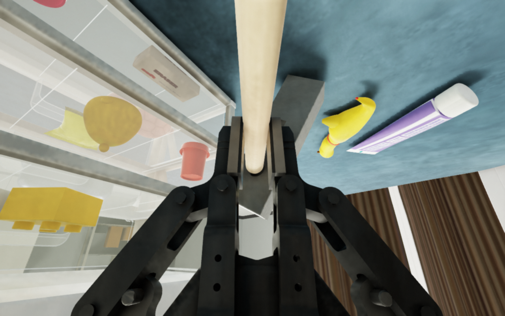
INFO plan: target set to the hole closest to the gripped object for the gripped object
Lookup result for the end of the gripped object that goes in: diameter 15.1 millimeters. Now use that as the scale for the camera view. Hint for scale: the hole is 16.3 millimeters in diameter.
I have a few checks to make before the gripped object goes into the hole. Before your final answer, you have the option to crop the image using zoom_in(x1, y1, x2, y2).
zoom_in(200, 110, 300, 210)
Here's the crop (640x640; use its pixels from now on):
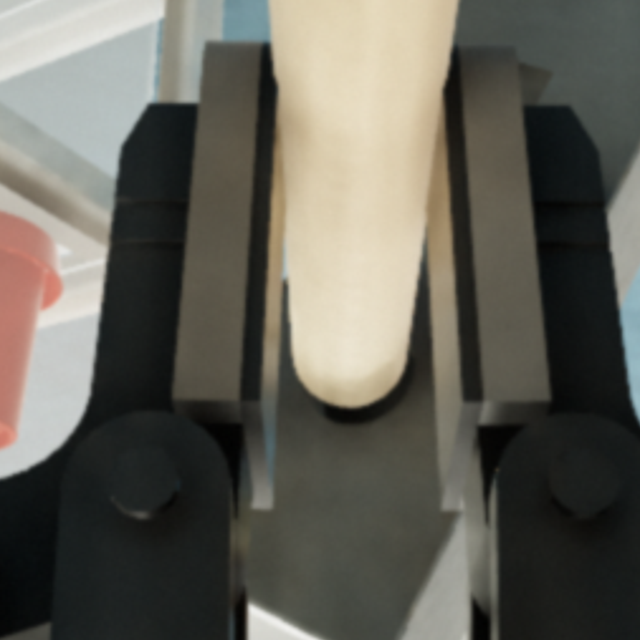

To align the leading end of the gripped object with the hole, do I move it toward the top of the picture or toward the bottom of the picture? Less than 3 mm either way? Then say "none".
none

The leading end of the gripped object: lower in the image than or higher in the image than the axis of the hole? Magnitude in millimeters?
Lower, 0.2 mm

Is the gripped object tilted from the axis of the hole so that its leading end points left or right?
Left

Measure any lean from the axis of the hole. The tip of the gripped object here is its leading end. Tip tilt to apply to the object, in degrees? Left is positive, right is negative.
-15°

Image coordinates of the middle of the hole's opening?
(356, 368)

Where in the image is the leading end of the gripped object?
(349, 359)

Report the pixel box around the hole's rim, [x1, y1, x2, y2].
[300, 314, 414, 424]

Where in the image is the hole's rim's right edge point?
(414, 362)

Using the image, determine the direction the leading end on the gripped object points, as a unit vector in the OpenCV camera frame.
[0.00, 0.40, 0.92]

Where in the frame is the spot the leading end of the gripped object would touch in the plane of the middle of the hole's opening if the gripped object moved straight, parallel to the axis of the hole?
(356, 369)

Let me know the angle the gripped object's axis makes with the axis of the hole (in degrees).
15°
